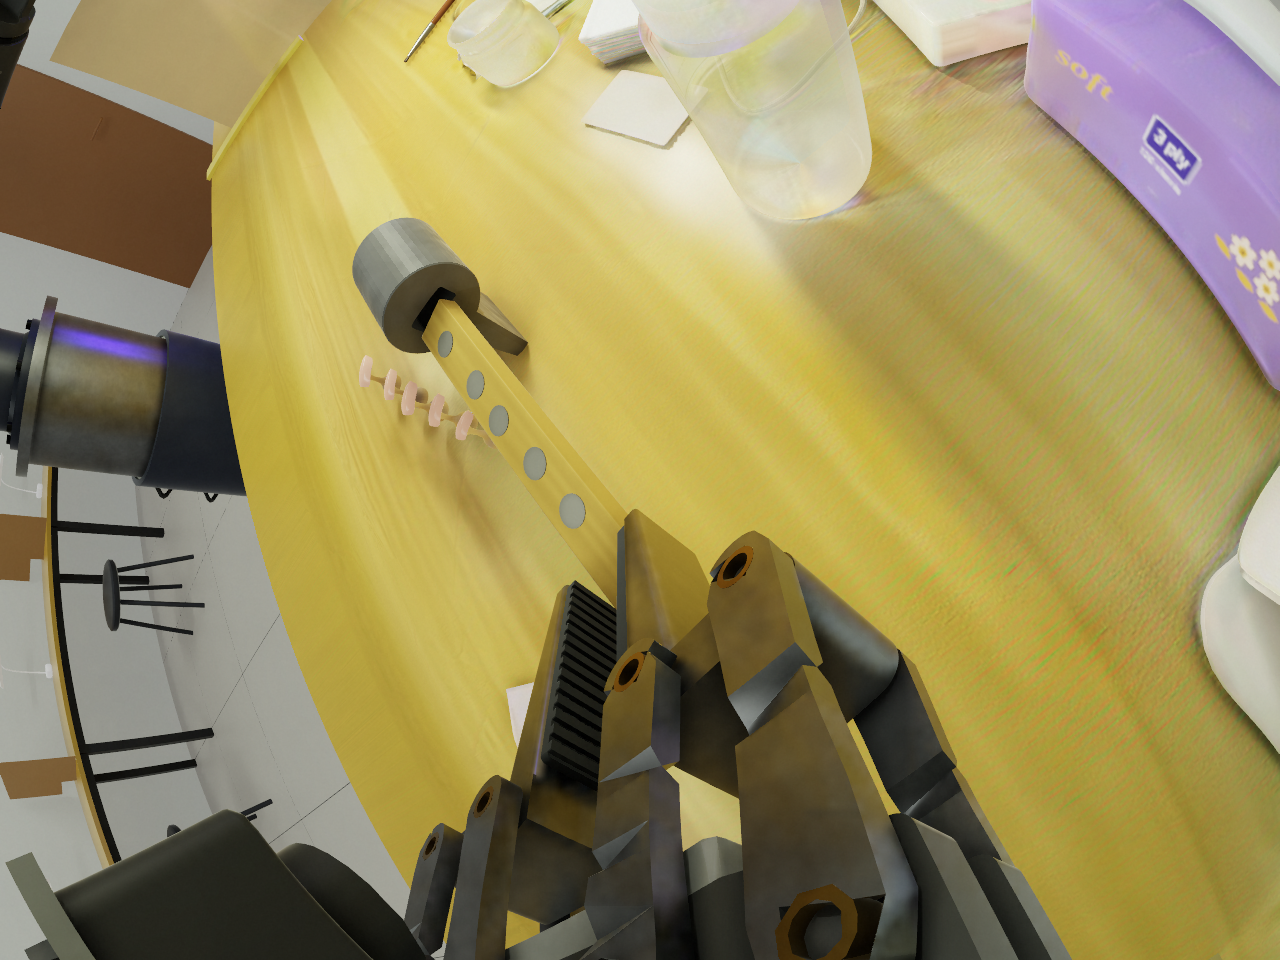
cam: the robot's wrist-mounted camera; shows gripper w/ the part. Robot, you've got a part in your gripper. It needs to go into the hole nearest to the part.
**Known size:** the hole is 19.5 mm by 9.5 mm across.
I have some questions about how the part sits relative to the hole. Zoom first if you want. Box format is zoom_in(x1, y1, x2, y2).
zoom_in(350, 260, 560, 470)
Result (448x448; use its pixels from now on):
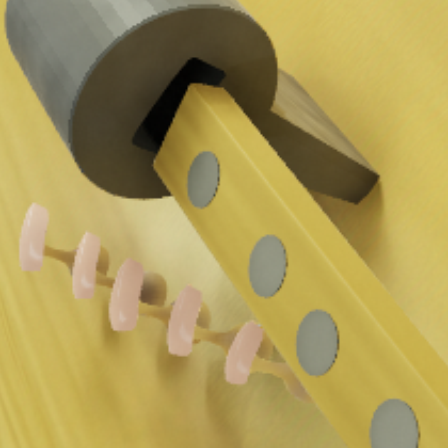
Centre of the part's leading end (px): [187, 126]
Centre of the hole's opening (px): [177, 107]
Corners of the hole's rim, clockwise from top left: [190, 54], [227, 72], [166, 157], [127, 142]
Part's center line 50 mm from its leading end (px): [312, 296]
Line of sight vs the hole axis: 41°
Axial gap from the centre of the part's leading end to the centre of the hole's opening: 2.2 mm
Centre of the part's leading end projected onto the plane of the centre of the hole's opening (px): [182, 119]
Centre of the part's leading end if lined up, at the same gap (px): [182, 113]

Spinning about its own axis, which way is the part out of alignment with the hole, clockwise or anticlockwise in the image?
It's out anticlockwise.

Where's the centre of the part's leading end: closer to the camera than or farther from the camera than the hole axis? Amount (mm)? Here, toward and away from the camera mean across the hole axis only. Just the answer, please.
Farther, 3.2 mm

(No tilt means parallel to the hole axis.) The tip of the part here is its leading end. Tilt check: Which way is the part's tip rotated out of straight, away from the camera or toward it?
The tip is rotated 2° away from the camera.

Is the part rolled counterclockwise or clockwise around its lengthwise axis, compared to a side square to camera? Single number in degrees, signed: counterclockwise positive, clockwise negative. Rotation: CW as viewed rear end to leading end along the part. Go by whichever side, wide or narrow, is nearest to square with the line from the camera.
36
